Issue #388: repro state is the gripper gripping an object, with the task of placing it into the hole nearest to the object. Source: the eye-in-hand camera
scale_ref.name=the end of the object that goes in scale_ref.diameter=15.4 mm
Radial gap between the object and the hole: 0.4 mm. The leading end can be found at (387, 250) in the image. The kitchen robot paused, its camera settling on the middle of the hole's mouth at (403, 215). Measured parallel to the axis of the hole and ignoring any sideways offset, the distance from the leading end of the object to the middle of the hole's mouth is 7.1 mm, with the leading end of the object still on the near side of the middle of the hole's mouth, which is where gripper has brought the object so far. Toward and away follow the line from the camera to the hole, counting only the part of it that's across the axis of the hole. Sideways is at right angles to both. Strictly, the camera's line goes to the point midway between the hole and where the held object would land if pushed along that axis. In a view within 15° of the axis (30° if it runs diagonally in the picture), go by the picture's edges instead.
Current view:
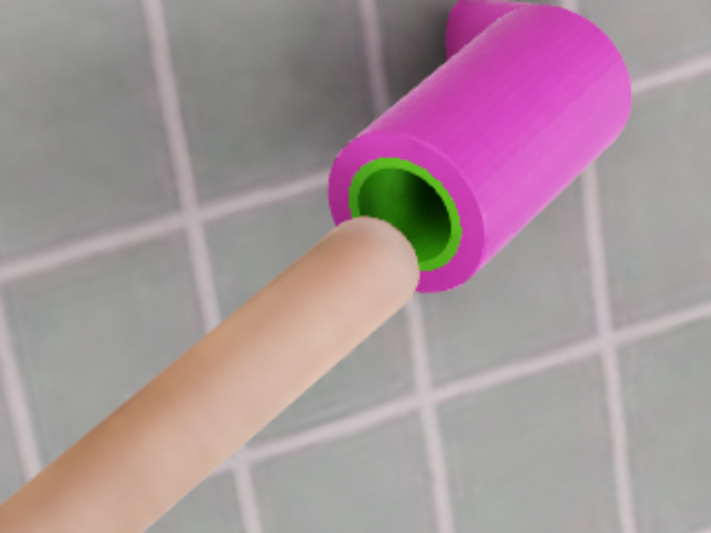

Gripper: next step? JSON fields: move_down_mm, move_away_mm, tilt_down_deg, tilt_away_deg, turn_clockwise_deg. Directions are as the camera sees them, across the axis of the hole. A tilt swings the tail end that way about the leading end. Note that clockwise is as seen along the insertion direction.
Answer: {"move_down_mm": -2.4, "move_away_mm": -0.3, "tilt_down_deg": 1, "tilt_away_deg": -6, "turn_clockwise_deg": 0}
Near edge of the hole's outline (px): (433, 188)
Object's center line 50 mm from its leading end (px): (166, 439)
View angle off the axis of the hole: 44°
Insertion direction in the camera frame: [0.66, -0.55, 0.51]
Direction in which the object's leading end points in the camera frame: [0.71, -0.57, 0.42]
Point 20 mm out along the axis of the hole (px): (330, 280)
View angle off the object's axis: 51°
